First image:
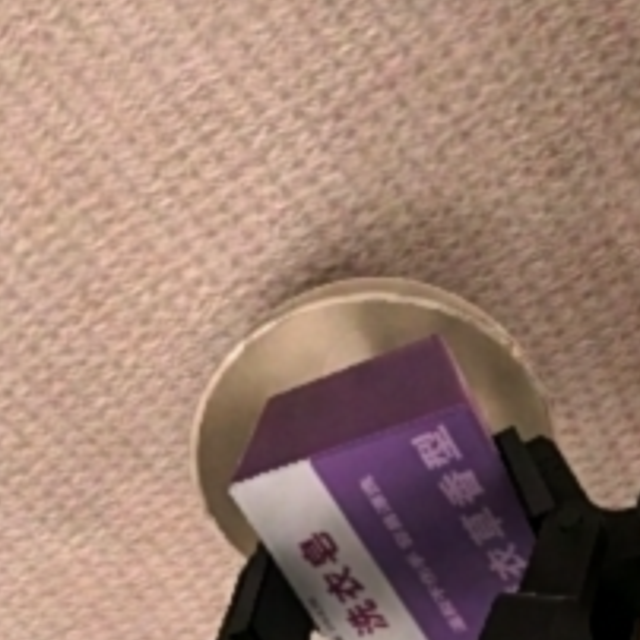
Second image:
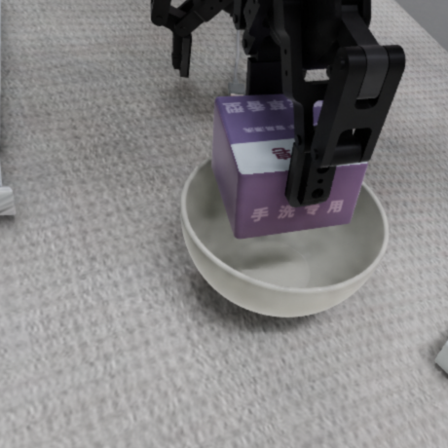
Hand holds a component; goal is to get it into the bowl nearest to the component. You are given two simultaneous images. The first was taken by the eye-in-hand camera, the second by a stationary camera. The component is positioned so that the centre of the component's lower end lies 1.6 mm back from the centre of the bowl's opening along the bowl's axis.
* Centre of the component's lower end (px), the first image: (400, 451)
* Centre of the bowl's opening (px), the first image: (376, 465)
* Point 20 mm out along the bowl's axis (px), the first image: (373, 510)
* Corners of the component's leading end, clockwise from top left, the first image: (264, 398), (435, 322), (530, 503), (369, 565)
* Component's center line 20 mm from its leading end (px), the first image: (398, 495)
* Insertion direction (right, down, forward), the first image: [-0.02, -0.27, 0.96]
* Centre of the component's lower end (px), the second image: (280, 195)
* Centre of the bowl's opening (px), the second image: (289, 208)
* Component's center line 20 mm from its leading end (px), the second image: (286, 170)
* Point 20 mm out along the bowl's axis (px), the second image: (296, 182)
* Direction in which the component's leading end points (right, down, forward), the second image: [-0.25, 0.67, 0.70]
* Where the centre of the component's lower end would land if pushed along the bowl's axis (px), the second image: (279, 197)
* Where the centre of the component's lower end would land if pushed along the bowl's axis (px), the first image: (400, 448)

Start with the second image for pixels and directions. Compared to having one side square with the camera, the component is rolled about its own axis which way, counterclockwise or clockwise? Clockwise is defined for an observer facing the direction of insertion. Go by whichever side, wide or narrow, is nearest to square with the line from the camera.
Counterclockwise

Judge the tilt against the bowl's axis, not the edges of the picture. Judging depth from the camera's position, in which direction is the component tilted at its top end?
Toward the camera's position

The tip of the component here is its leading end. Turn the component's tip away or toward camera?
toward

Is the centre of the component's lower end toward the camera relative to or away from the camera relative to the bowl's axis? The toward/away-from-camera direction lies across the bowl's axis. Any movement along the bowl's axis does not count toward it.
Away

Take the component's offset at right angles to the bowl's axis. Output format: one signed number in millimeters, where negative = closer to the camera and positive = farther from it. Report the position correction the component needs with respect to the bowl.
-7.4

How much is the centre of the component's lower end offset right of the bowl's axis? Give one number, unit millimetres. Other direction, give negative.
-6.8

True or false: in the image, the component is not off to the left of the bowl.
False
